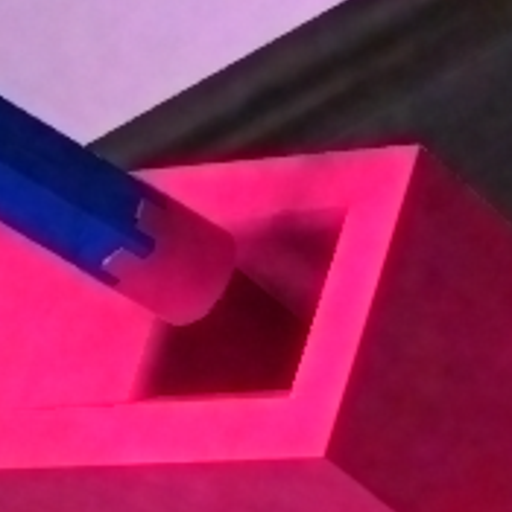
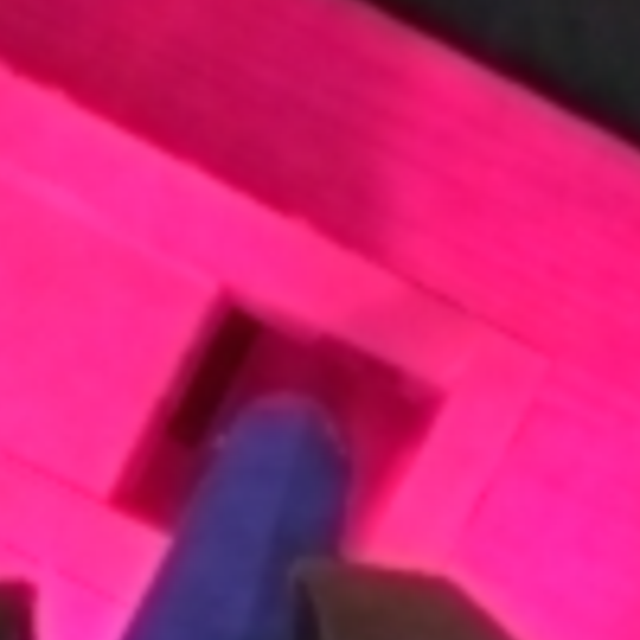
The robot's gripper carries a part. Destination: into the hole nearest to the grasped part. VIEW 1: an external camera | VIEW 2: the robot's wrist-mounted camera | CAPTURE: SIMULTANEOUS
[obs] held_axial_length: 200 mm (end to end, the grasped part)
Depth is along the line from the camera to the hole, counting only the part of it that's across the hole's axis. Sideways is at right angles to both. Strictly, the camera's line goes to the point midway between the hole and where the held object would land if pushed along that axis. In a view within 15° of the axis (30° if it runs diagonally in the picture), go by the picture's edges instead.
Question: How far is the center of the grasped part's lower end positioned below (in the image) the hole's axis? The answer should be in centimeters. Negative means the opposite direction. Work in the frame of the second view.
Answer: 0.0
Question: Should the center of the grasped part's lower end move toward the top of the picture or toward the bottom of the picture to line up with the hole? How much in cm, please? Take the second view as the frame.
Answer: 0.0 cm
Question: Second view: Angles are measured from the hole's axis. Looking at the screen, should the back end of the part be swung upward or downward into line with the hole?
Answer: downward
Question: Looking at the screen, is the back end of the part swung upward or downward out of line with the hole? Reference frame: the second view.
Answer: upward
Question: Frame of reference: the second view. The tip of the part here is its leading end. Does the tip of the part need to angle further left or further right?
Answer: Further left
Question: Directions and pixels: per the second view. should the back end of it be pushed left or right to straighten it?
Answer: right
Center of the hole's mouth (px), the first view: (237, 305)
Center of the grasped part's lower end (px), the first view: (205, 280)
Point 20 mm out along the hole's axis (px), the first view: (110, 203)
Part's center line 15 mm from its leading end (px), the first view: (90, 212)
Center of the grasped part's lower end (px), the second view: (284, 457)
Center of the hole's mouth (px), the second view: (276, 449)
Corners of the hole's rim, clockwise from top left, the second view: (226, 283), (442, 396), (325, 612), (110, 501)
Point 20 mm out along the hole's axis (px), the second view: (311, 483)
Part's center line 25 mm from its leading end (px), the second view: (274, 487)
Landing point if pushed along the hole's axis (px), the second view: (275, 449)
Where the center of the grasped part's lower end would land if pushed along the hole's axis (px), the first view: (236, 306)
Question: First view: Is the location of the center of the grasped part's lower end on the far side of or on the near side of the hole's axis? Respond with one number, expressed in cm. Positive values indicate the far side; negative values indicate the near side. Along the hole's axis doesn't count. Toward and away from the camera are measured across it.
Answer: 0.0
